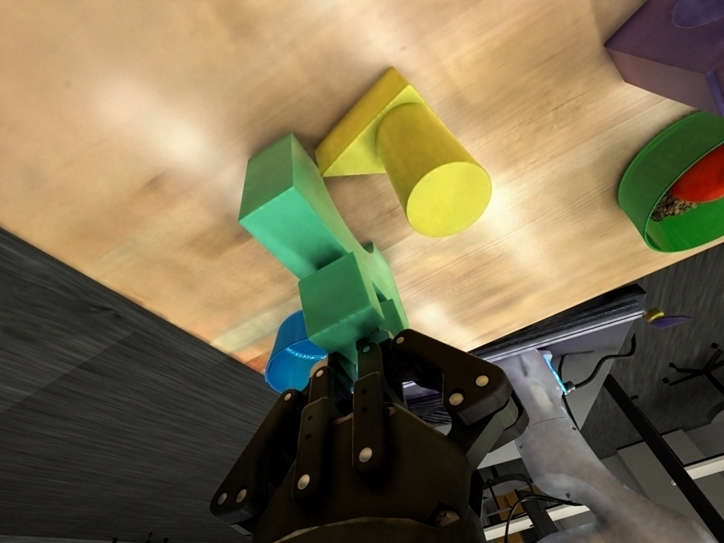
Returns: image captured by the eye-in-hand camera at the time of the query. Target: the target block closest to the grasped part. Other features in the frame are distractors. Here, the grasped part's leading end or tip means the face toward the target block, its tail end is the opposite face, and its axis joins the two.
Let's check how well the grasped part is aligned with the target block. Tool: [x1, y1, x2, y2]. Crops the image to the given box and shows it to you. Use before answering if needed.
[160, 110, 460, 410]
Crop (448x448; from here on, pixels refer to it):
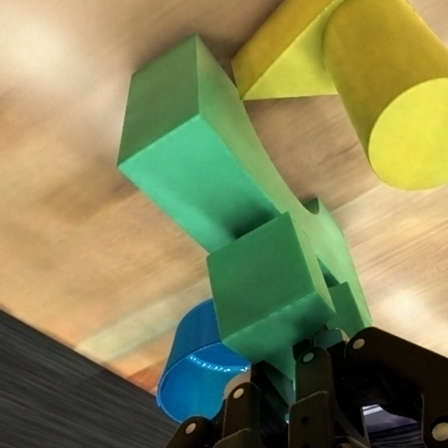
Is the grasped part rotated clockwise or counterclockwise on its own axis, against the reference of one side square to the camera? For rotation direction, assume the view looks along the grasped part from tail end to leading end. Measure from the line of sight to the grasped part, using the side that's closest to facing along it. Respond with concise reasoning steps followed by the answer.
Across its leading end, its midline runs from [253, 299] to [329, 259]
Square to the camera, that would run from [248, 293] to [333, 267]
So it's rolled about 18° counterclockwise
Final answer: counterclockwise
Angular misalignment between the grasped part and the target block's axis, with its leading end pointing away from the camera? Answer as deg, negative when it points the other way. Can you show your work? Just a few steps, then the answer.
If it were straight, the grasped part would be seen about 48° from end-on
It's seen about 53° from end-on
Its tail end leans 53 - 48 = 5° away from the camera, so its leading end points toward the camera
Final answer: -5
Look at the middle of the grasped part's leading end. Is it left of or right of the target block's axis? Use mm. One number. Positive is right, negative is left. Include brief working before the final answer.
Leading end at [290, 280], target block at [271, 262]
Gap along the axis ≈ 12.5 mm
Pushed straight on, it lands at [286, 259]
Its miss has a component of 15.8 px right
Scale that way ≈ 2.24 px/mm
Offset = 15.8 / 2.24 = 7.1 mm
Final answer: 7.1
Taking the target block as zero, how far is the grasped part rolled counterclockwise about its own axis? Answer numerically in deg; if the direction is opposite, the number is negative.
-1
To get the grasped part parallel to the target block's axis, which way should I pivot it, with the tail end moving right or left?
left
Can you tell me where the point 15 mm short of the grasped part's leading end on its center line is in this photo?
[299, 308]
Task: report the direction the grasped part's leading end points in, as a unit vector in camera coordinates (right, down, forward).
[-0.25, -0.72, 0.65]
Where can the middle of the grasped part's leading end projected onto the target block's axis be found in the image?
[274, 282]
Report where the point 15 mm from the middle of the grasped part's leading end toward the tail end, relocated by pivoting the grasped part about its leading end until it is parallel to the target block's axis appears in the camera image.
[296, 307]
